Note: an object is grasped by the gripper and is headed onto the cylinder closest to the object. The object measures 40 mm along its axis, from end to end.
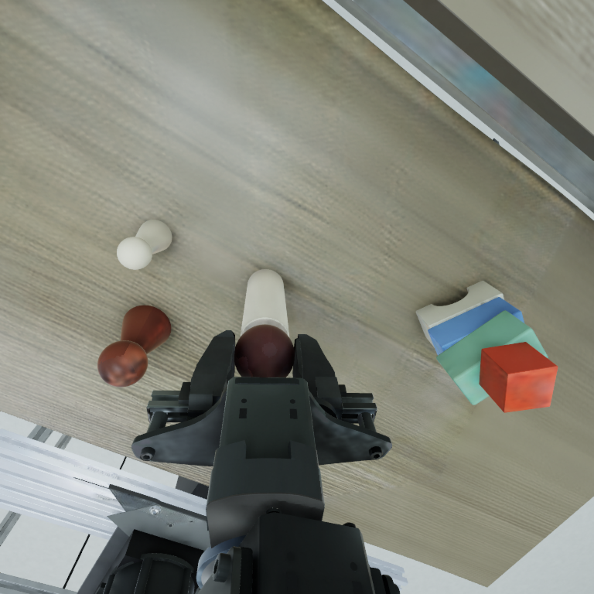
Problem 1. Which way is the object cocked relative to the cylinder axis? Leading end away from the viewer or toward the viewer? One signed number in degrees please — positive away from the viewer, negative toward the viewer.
1.1
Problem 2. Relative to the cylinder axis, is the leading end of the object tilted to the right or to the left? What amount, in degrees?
Right, 0.1°
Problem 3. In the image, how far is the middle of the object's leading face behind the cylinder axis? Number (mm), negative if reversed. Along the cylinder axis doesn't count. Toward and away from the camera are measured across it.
-3.3
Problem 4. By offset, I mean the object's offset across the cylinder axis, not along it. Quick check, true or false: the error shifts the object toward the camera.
True
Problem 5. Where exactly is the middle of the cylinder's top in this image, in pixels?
[264, 340]
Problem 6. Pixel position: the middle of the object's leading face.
[264, 346]
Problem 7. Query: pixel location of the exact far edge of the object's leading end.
[264, 369]
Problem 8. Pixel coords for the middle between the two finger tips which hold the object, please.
[264, 349]
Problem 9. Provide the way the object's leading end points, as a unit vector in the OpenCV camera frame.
[-0.07, -0.37, 0.93]
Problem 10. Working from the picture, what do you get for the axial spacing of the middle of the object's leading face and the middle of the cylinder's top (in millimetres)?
12.5 mm
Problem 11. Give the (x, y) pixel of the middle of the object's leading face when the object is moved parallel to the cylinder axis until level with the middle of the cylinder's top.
[264, 336]
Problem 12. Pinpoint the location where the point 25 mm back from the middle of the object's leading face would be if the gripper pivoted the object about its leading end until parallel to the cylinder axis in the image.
[264, 372]
